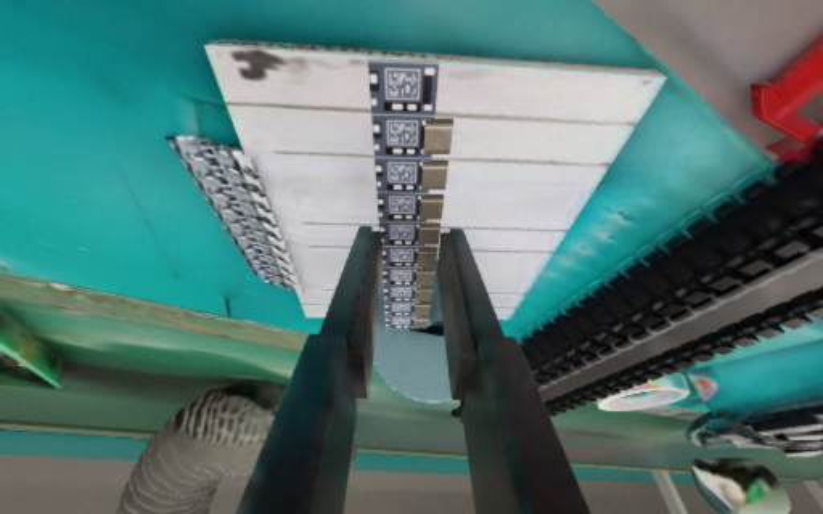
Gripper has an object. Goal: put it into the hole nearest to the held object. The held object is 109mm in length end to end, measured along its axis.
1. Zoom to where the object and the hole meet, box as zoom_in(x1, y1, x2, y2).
zoom_in(280, 160, 590, 470)
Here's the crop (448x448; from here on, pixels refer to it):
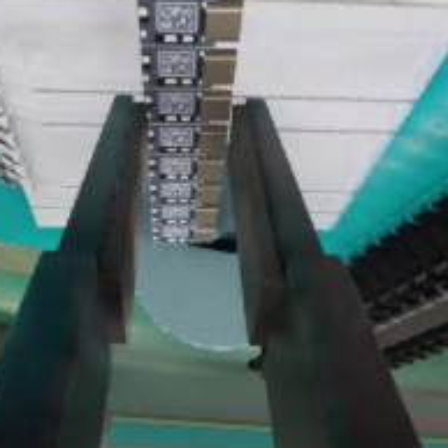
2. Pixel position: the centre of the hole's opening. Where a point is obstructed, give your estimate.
(222, 242)
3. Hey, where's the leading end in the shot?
(183, 241)
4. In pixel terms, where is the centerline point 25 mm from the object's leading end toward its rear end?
(183, 196)
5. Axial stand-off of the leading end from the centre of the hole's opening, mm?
Can't tell exactly when looking along the axis: roughly 0 to 12 mm. A side view would settle it.
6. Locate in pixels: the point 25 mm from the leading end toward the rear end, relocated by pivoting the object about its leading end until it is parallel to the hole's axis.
(192, 236)
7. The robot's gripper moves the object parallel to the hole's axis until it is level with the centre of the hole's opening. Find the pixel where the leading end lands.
(182, 241)
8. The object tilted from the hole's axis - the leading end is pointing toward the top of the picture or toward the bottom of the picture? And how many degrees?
27.2 deg down
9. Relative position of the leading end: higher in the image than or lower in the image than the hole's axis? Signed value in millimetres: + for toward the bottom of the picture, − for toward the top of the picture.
-0.2
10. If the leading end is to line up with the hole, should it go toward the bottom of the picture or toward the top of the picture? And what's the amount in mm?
0.2 mm down
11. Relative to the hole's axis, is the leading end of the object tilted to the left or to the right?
right
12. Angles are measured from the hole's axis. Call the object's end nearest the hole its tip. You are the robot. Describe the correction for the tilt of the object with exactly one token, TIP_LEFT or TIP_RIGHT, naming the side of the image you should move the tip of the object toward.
TIP_LEFT
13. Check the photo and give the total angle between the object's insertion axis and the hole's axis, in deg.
27.8
